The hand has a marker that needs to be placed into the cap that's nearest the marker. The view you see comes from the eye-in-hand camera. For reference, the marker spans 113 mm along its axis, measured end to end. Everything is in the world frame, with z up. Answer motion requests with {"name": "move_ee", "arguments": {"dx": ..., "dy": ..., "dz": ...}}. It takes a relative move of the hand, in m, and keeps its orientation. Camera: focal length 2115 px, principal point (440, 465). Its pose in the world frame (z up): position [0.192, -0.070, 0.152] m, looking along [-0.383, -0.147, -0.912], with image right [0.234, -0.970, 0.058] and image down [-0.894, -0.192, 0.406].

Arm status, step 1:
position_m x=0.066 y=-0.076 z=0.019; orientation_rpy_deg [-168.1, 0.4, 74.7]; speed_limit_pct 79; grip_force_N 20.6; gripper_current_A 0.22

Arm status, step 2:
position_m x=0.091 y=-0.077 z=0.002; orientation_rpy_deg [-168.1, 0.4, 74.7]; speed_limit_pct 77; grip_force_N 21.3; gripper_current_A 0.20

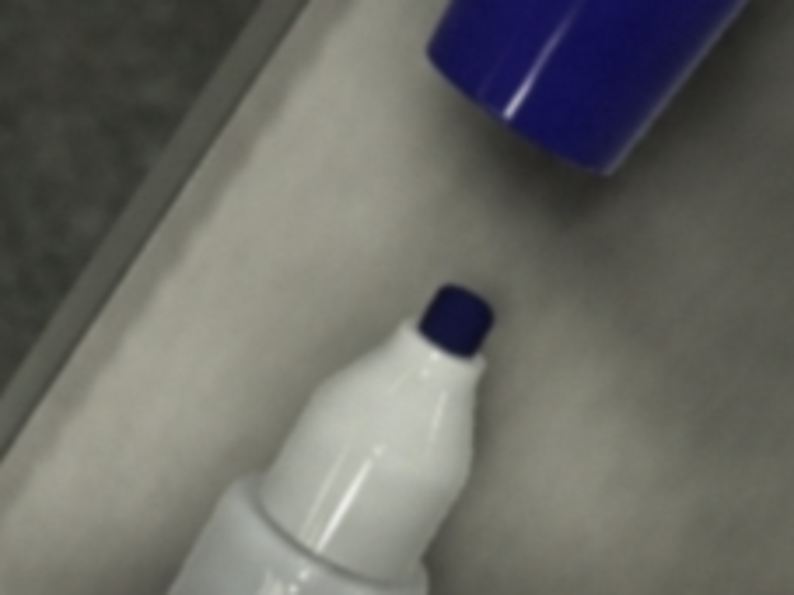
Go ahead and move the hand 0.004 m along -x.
{"name": "move_ee", "arguments": {"dx": -0.004, "dy": 0.000, "dz": 0.000}}
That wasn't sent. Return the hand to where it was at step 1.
{"name": "move_ee", "arguments": {"dx": -0.025, "dy": 0.001, "dz": 0.017}}
